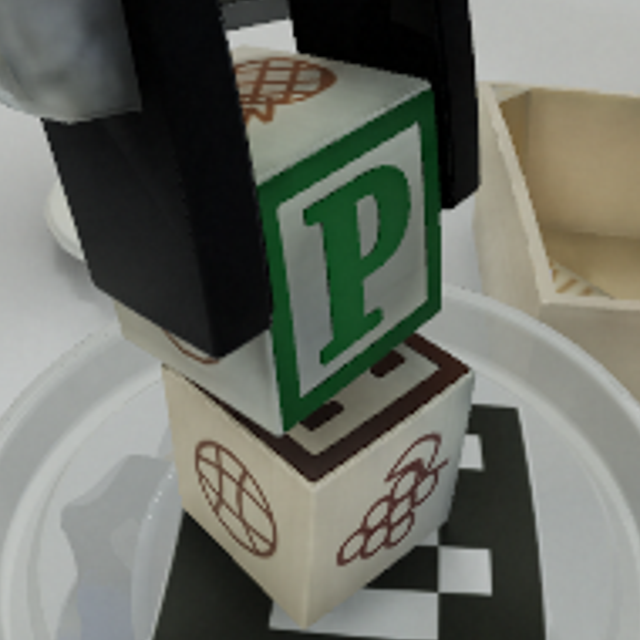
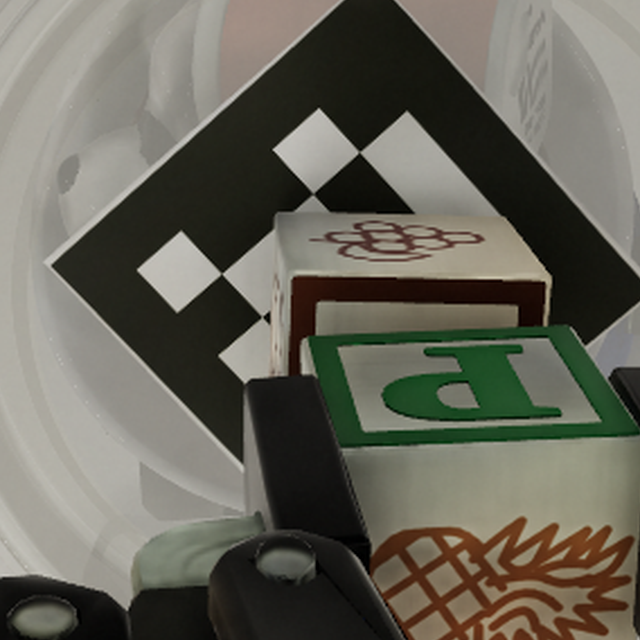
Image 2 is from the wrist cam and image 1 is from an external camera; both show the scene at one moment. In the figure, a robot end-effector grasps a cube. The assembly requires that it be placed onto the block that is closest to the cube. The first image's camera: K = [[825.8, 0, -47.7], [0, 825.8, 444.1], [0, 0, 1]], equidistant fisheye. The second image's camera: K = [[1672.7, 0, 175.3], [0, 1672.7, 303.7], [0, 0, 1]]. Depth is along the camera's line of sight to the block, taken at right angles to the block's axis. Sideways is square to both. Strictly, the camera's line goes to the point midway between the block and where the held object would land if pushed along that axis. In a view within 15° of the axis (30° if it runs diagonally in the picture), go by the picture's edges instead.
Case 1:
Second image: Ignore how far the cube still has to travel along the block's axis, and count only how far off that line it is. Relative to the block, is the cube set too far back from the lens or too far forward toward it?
Too far back from the lens, 5.0 mm.
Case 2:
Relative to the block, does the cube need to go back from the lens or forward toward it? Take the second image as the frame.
Forward toward the lens, 5.0 mm.
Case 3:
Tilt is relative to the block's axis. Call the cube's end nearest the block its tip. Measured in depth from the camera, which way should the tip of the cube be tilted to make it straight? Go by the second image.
Away from the camera
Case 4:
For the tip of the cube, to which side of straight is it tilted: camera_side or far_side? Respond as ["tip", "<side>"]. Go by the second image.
["tip", "camera_side"]
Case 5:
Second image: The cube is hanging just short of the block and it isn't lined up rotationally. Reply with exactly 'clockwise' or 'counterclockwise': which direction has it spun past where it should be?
counterclockwise
